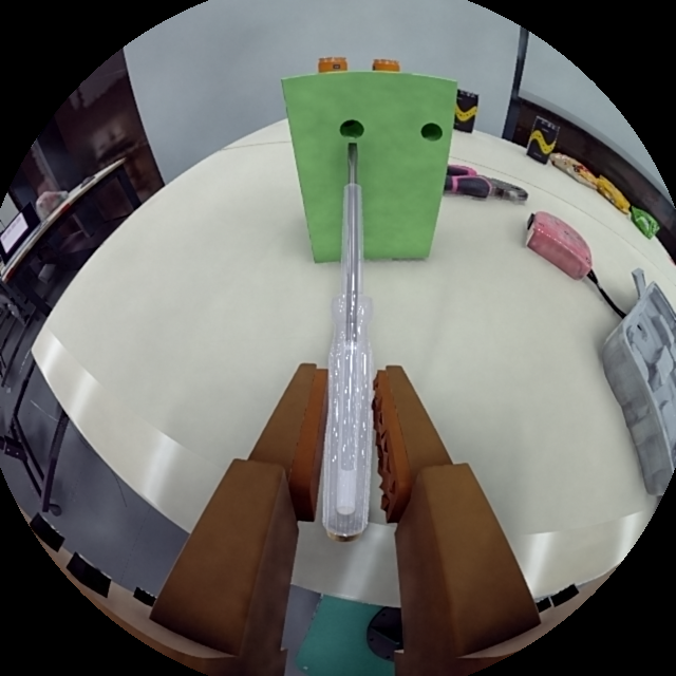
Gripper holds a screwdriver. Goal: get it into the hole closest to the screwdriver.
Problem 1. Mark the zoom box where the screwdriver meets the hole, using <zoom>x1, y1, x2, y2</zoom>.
<zoom>290, 80, 400, 190</zoom>
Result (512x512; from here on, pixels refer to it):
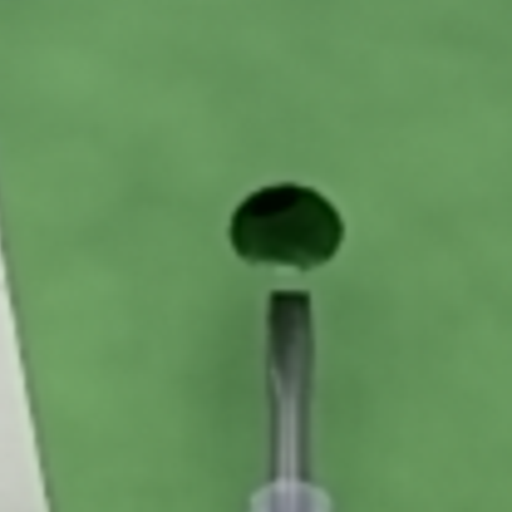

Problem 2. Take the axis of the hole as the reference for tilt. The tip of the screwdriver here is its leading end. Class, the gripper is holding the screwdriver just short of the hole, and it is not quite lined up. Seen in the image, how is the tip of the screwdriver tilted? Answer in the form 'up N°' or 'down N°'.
up 27.4°

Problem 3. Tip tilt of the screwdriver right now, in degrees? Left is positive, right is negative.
-3.5°

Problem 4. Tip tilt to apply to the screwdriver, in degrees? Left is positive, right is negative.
+3.5°

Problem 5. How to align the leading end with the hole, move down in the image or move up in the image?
Up

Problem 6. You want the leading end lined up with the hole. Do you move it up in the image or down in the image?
Up
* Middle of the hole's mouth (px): x=286, y=231
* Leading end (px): x=289, y=292
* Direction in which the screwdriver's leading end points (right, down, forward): [0.02, -1.00, 0.07]
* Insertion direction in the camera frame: [-0.04, -0.85, 0.52]
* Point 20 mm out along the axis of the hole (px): x=314, y=285
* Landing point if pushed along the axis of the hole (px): x=287, y=287
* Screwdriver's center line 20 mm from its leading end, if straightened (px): x=317, y=361
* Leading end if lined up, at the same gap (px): x=288, y=234
